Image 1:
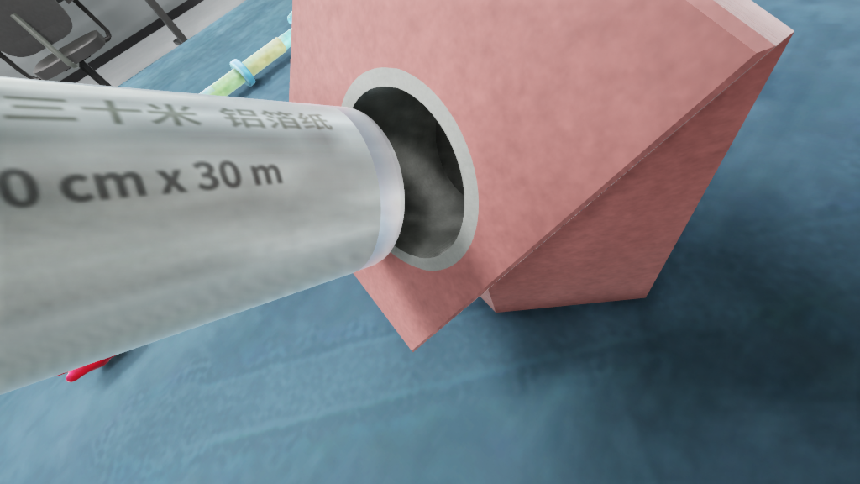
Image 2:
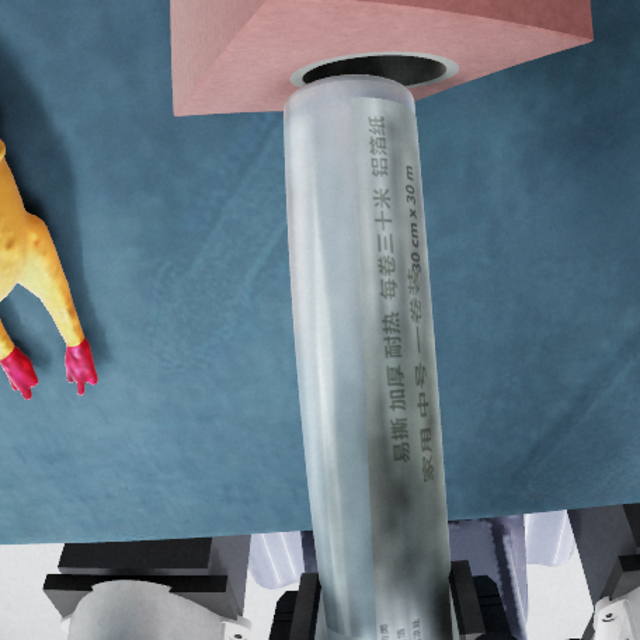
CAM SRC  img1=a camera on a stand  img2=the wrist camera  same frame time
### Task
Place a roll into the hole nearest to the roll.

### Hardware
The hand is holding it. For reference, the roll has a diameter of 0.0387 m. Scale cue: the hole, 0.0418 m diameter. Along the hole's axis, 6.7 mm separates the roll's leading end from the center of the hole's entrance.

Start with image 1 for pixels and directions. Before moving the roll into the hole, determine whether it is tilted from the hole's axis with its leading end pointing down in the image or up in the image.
Down
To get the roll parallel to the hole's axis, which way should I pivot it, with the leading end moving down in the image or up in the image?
Up
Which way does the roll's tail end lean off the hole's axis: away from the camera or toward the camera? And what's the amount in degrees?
Toward, 7 degrees
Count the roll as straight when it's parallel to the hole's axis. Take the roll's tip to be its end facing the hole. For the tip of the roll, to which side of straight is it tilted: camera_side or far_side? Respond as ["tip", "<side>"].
["tip", "far_side"]
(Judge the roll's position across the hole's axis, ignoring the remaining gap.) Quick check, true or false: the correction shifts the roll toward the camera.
True
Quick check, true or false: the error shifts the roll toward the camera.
False
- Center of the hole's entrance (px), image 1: (397, 180)
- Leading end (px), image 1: (355, 190)
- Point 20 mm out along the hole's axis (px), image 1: (324, 209)
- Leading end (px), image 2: (348, 100)
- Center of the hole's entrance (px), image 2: (374, 74)
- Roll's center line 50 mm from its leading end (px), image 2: (358, 260)
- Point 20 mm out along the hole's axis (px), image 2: (378, 139)
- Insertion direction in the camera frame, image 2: [-0.06, -0.95, -0.32]
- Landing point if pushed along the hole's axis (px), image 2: (347, 78)
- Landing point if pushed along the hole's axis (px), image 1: (376, 182)
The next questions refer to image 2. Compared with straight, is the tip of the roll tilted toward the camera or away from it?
The tip is tilted 13° away from the camera.
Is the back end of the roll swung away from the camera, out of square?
No
